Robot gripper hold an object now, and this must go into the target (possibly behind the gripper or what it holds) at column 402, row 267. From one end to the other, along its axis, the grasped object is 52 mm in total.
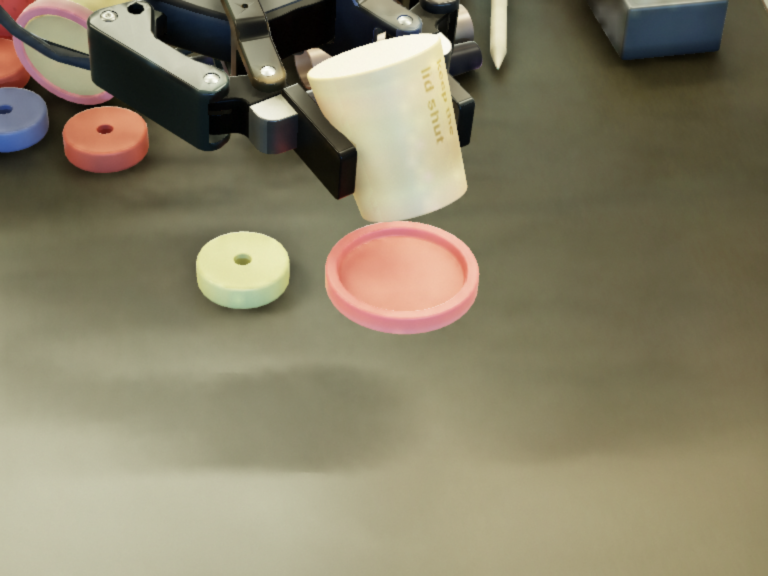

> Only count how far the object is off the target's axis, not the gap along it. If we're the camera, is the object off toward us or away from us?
away from us
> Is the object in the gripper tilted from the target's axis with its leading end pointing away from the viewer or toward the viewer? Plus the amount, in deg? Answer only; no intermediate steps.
toward, 20.5 degrees
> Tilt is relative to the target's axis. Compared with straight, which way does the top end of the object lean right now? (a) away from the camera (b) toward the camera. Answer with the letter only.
a
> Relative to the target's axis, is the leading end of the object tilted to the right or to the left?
right
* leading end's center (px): [414, 201]
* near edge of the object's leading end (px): [407, 219]
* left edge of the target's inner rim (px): [337, 264]
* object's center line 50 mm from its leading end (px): [375, 62]
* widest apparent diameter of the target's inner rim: 129 px
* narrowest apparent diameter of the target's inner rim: 83 px
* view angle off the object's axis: 73.9 degrees
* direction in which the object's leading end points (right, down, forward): [0.27, 0.91, 0.32]
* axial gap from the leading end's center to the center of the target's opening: 28.1 mm
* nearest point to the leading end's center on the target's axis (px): [405, 204]
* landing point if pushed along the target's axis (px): [411, 265]
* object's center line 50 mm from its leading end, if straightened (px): [421, 78]
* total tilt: 27.0 degrees
